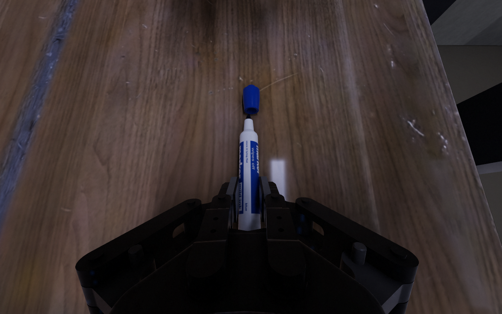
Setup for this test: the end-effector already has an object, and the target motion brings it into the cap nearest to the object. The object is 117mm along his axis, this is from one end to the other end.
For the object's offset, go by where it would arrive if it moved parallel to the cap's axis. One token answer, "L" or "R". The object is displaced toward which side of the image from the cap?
L
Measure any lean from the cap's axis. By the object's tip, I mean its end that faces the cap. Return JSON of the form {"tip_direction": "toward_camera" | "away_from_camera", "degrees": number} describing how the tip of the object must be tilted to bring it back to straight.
{"tip_direction": "toward_camera", "degrees": 7.5}
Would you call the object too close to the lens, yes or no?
No
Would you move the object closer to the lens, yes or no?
Yes
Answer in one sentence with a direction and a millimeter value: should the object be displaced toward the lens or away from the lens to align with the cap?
It should be displaced 3.3 mm toward the lens.
